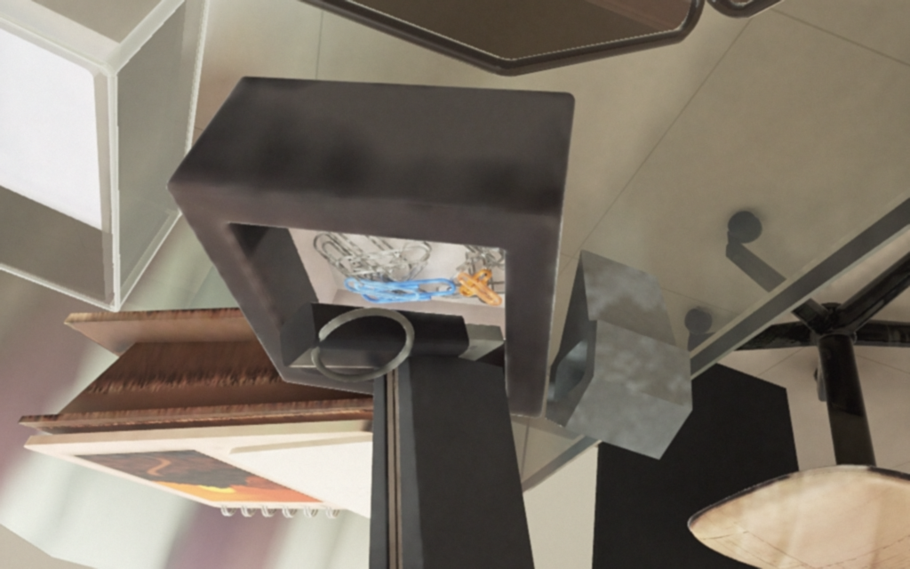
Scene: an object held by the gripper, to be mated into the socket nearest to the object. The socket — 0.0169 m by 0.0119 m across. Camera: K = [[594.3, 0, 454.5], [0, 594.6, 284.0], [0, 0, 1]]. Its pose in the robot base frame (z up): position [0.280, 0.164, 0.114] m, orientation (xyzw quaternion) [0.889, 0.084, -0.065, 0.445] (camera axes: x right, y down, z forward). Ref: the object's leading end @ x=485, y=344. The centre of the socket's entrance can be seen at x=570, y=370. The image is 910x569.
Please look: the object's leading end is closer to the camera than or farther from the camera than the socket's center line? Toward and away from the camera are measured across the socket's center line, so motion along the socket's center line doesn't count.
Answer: closer

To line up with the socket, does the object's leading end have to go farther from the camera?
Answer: yes

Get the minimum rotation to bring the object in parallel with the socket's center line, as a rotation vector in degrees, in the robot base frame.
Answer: [-6, -27, 20]

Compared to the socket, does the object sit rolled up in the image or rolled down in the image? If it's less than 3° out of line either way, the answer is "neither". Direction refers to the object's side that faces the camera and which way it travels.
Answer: neither

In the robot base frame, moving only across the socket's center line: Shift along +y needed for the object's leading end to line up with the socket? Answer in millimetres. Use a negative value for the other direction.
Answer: -2

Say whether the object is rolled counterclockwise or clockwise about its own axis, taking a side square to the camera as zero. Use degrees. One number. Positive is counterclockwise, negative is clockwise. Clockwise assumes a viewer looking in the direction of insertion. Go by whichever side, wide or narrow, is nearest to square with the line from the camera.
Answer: 24.6

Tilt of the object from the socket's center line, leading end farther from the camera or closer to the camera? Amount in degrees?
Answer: 32.2° farther

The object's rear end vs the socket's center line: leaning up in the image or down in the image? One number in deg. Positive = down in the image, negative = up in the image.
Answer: 11.4

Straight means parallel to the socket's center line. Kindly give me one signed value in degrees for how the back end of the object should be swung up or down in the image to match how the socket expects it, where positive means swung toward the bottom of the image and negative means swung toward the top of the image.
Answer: -11.4°

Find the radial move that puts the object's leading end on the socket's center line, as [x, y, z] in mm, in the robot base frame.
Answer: [-0.4, -2.0, -1.7]

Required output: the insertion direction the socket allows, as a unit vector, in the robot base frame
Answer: [0.98, -0.21, 0.00]

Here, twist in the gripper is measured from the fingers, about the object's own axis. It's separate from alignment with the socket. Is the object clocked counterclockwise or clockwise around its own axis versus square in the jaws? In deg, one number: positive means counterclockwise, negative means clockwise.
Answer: 1.7
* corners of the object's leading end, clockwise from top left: x=467, y=345, x=499, y=324, x=505, y=342, x=471, y=362
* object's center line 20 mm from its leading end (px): x=416, y=340
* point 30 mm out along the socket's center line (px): x=453, y=331
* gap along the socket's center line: 22 mm
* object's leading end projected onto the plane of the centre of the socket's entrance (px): x=573, y=373
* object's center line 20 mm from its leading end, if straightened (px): x=403, y=316
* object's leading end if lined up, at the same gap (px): x=483, y=341
